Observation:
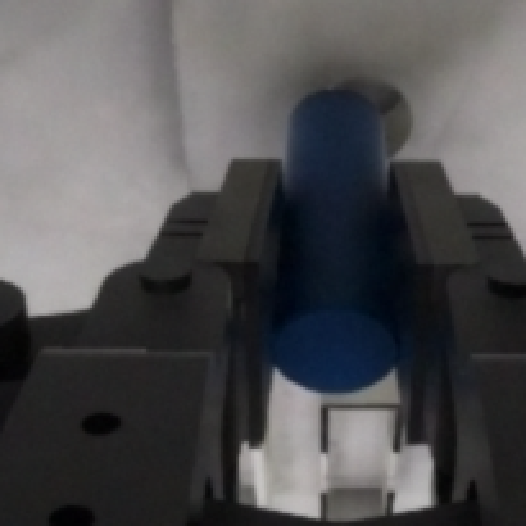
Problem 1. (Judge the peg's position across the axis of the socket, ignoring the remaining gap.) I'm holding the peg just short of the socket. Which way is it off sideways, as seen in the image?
Left.

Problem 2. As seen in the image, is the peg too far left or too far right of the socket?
Too far left

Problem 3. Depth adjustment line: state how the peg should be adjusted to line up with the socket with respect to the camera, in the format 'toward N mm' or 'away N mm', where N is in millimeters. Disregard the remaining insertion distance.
away 1.8 mm
